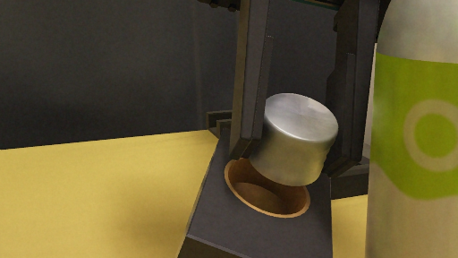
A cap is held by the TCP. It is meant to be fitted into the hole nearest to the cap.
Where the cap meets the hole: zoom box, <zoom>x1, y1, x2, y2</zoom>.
<zoom>210, 100, 360, 250</zoom>
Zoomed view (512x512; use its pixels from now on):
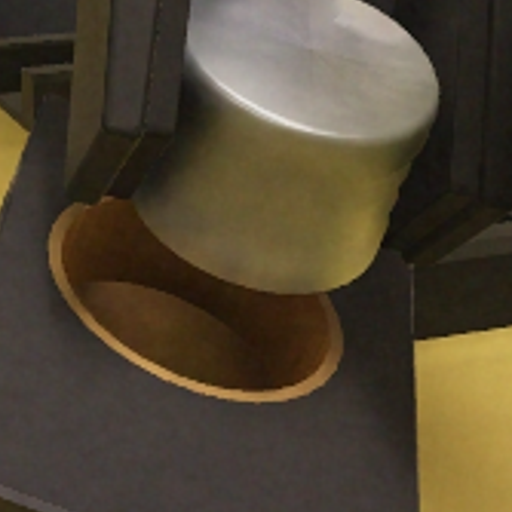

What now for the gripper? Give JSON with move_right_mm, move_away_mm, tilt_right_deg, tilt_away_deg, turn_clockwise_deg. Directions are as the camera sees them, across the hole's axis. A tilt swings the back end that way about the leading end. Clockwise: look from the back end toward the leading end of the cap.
{"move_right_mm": -1.5, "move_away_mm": -2.4, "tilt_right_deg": 4, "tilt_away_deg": 7, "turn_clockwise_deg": 0}
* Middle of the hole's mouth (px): [196, 288]
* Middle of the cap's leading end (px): [250, 209]
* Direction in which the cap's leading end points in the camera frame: [-0.22, 0.78, 0.58]
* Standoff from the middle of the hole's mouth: 11 mm
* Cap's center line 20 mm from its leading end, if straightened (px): [322, 63]
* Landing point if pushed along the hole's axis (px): [214, 284]
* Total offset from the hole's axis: 3 mm
